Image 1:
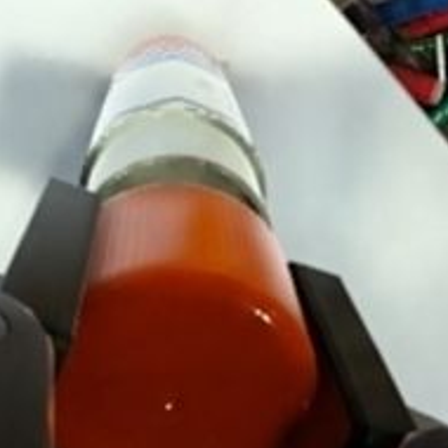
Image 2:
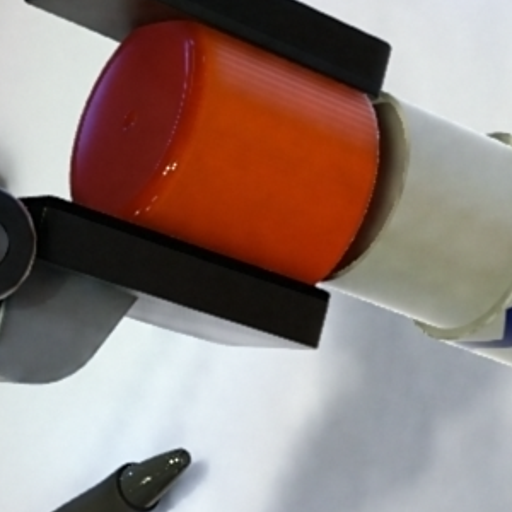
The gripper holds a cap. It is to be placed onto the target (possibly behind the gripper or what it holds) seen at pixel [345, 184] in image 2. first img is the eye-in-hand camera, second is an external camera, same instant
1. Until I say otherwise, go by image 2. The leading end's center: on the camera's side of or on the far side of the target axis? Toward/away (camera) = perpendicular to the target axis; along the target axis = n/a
Far side
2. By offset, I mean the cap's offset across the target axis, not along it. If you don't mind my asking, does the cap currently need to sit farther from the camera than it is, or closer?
closer
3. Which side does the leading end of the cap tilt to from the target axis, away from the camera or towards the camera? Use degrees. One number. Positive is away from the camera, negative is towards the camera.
-0.4
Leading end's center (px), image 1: (172, 291)
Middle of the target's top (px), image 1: (174, 249)
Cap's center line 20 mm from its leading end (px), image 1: (173, 377)
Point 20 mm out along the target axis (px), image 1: (176, 326)
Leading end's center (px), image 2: (307, 191)
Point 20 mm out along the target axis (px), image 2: (202, 127)
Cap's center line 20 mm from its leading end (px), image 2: (163, 134)
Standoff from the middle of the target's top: 2 mm
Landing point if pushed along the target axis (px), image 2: (321, 196)
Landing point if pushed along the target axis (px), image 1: (172, 283)
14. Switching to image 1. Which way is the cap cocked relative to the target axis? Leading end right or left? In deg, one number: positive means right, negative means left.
0.2
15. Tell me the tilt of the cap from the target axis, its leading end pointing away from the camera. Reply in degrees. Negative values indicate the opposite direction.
-0.4
